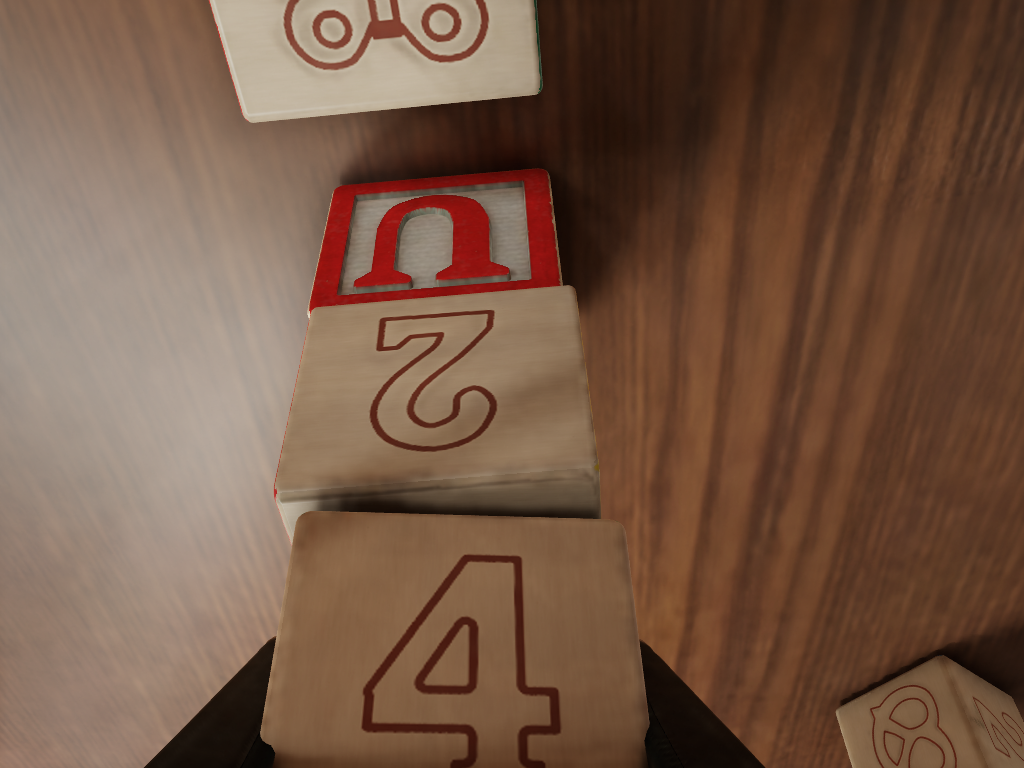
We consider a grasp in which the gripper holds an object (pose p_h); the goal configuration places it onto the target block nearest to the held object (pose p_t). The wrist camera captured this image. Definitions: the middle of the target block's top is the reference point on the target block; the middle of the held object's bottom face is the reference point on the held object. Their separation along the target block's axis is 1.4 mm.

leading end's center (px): [457, 601]
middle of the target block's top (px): [454, 581]
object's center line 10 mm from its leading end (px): [455, 694]
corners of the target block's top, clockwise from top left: [267, 494], [601, 466], [608, 653], [334, 673]
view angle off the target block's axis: 53°
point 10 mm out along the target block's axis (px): [452, 668]
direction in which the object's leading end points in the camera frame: [-0.02, -0.71, 0.70]
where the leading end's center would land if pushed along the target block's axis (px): [458, 590]
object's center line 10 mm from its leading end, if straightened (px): [456, 690]
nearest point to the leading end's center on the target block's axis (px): [453, 592]
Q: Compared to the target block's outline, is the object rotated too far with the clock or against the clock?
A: with
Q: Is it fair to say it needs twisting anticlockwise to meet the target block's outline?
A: Yes
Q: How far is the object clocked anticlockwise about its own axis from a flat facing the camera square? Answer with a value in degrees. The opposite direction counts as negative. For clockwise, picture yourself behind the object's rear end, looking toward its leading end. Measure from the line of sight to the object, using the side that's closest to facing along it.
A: -1
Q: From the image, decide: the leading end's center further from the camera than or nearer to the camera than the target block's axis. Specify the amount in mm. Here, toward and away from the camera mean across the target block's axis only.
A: 1.5 mm further
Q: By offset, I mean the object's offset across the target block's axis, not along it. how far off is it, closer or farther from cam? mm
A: farther, 1.5 mm
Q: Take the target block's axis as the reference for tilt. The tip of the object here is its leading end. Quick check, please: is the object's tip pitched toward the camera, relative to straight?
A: Yes
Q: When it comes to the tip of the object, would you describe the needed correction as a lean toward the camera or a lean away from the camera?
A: Away
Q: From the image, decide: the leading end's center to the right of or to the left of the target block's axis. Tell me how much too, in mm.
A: 0.4 mm right
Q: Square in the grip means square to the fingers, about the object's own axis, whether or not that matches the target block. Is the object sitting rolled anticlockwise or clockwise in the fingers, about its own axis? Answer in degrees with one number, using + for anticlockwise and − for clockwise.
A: 0
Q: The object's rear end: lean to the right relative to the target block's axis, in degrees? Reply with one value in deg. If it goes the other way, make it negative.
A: 0
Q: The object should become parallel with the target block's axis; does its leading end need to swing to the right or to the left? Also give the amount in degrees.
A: 0°
